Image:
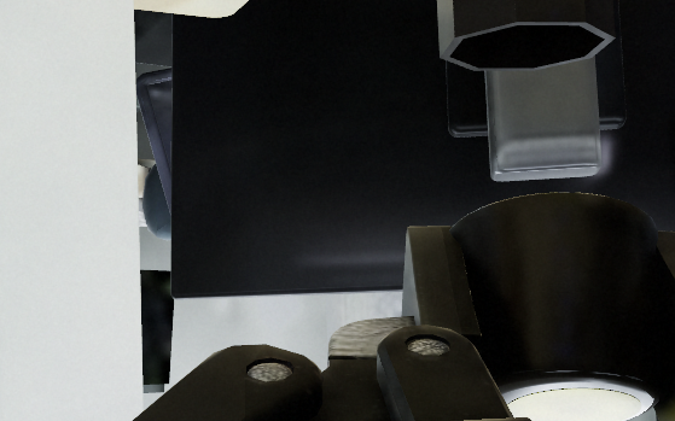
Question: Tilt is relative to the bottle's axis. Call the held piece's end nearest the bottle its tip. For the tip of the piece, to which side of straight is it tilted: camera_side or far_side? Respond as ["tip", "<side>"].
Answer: ["tip", "far_side"]
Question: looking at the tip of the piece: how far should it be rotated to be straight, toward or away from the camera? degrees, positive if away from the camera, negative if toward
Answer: -19°
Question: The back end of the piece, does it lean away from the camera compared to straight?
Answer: No
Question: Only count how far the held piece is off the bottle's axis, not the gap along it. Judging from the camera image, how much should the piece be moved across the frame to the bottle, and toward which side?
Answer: 1.8 mm toward the left
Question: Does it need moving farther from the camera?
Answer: No.
